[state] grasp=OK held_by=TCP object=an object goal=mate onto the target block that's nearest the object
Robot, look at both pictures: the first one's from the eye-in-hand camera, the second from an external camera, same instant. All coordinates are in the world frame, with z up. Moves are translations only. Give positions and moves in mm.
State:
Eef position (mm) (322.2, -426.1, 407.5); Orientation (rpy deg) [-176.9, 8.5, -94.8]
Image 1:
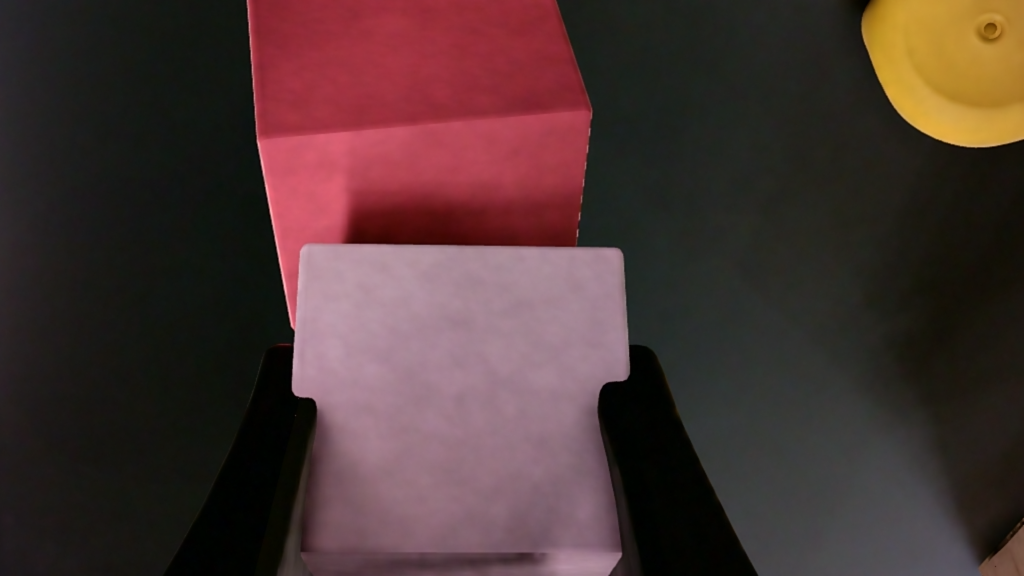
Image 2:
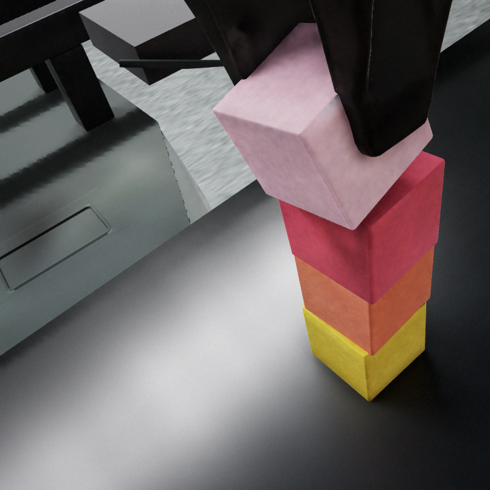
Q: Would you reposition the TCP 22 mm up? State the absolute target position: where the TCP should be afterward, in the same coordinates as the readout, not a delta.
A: (322.2, -426.1, 429.5)
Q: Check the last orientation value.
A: [-176.9, 8.5, -94.8]
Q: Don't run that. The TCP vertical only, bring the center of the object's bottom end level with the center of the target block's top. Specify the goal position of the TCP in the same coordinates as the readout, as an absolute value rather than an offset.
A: (322.2, -426.1, 401.2)
